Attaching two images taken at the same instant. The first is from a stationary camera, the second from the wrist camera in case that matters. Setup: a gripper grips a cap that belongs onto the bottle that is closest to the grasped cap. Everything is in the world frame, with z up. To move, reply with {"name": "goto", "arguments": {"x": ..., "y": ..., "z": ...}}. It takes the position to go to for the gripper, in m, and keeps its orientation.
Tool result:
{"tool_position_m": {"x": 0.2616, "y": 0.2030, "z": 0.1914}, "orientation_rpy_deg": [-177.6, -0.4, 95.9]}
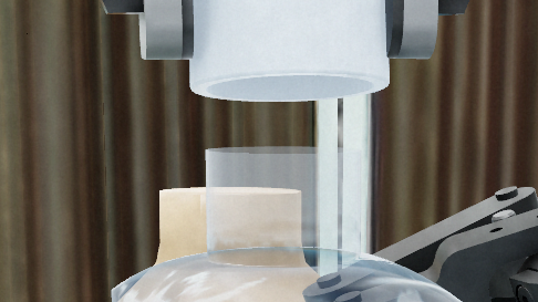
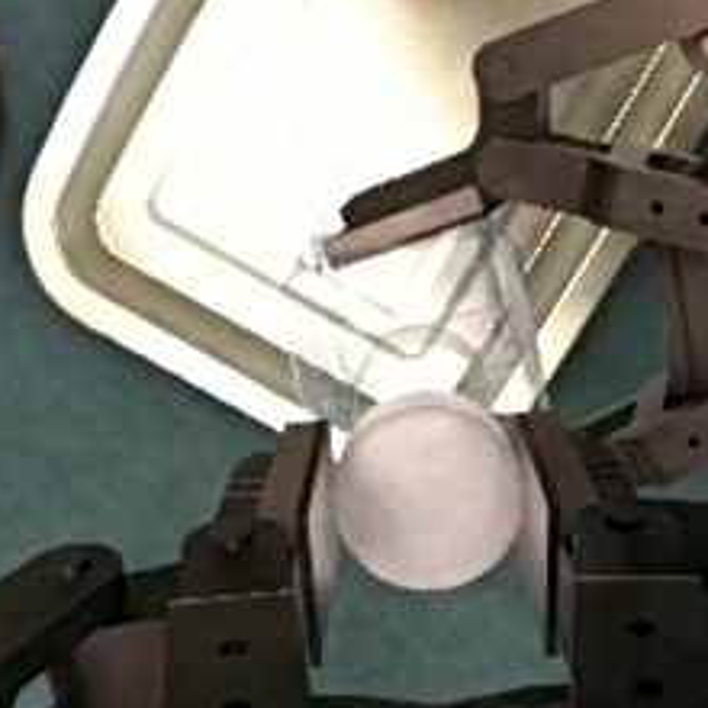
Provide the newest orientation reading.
[-177.6, -0.4, 95.9]
